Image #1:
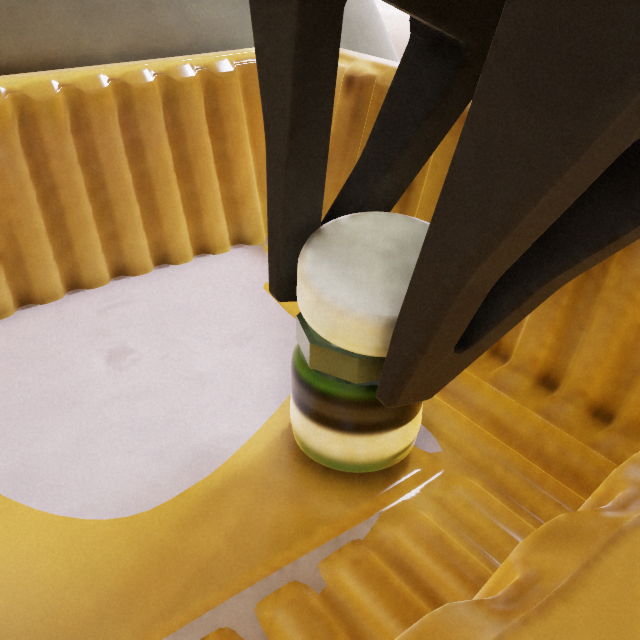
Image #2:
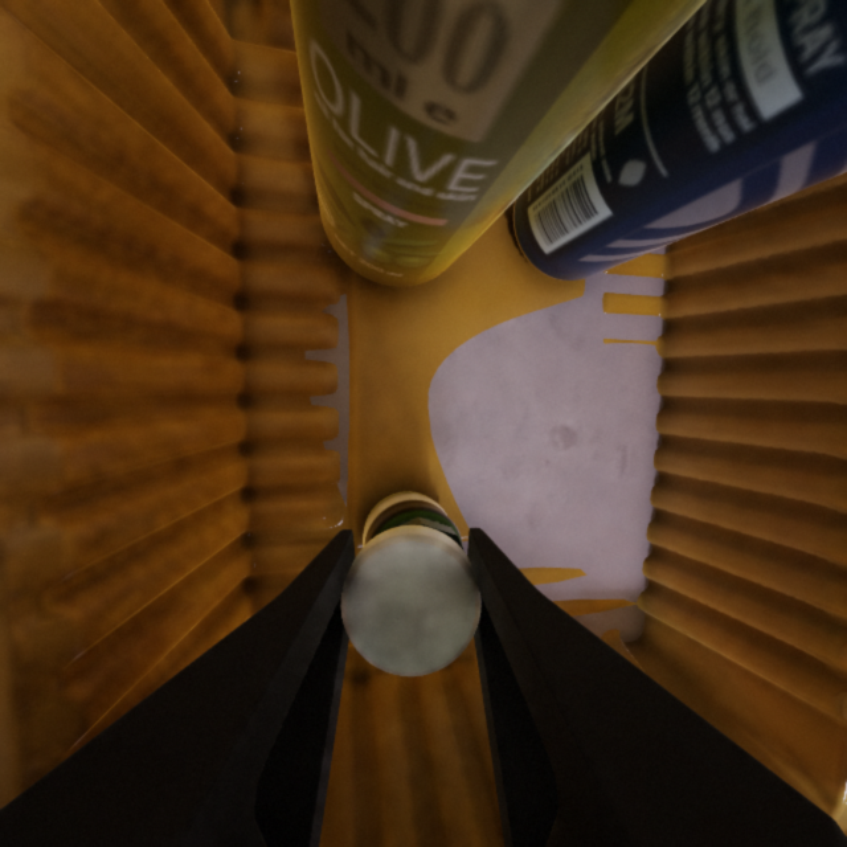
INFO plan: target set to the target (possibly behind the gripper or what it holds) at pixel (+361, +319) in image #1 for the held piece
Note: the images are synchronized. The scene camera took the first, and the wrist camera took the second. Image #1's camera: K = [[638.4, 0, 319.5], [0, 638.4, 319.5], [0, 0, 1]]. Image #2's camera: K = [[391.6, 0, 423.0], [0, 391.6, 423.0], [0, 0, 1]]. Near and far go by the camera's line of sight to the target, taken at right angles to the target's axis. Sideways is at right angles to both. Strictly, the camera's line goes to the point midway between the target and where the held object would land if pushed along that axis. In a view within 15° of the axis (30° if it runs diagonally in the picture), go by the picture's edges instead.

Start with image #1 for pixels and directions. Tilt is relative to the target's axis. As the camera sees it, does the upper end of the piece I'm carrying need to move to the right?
No
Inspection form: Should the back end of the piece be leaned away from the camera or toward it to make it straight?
The back end should be leaned 12.5° away from the camera.
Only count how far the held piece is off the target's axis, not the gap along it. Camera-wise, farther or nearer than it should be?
Nearer
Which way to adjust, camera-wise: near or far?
Far.
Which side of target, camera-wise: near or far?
Near.
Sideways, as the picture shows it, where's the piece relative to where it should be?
Too far right
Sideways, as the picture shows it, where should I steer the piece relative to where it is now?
Further left
